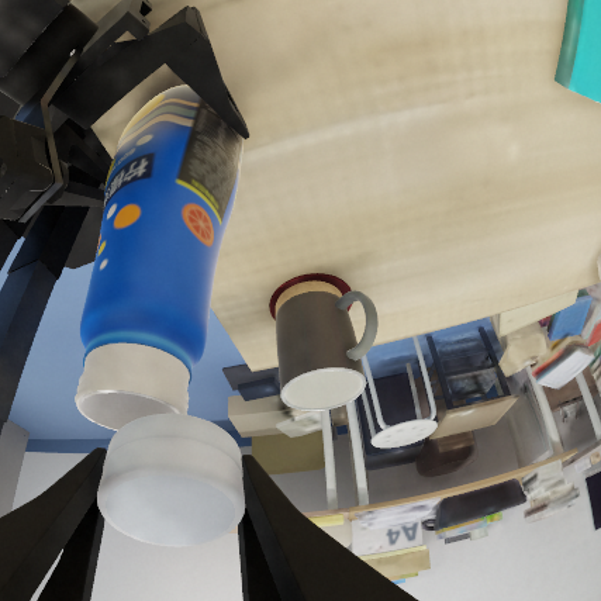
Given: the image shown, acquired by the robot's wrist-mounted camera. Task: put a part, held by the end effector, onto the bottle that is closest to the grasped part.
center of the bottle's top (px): x=129, y=415
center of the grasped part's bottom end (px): x=174, y=461
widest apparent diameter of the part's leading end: 133 px
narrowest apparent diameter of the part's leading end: 87 px
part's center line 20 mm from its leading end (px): x=170, y=514
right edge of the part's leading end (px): x=239, y=468
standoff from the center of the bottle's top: 11.6 mm
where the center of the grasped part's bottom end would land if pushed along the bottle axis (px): x=177, y=427

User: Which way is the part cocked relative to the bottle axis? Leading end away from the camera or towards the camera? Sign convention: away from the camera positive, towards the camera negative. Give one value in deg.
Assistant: 25.2

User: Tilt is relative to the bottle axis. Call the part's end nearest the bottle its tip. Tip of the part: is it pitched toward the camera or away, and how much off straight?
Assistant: Away, 25.2°

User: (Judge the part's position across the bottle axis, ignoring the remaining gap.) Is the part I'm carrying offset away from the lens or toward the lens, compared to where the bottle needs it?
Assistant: It's offset away from the lens.
